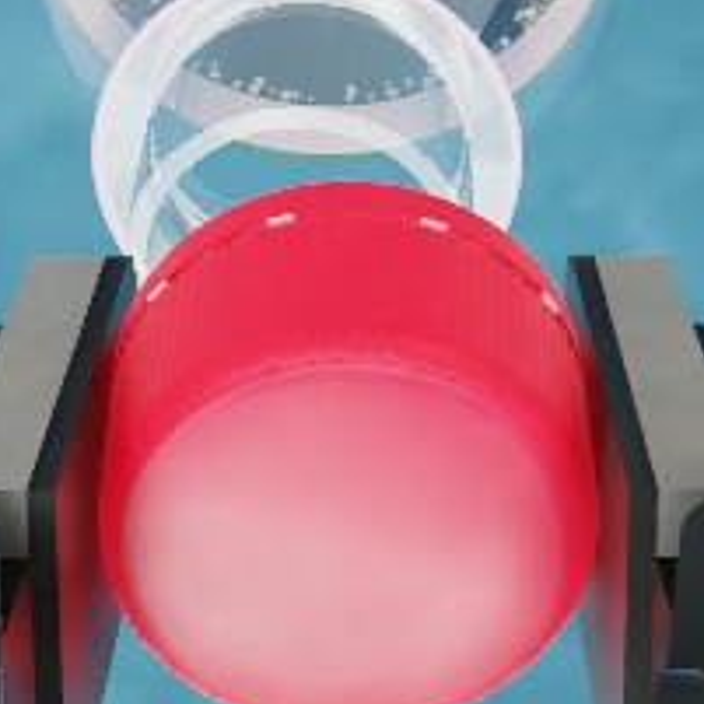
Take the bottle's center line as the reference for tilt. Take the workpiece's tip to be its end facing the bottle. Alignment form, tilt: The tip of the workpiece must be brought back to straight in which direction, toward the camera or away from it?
The tip must be brought back 4° away from the camera.
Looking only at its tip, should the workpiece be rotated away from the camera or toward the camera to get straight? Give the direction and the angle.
Away from the camera, 4°
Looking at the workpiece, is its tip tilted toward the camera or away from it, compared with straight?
toward
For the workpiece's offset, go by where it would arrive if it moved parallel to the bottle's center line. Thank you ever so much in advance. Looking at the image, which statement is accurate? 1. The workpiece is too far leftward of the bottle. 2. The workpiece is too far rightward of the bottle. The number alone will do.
2
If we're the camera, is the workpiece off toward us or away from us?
away from us
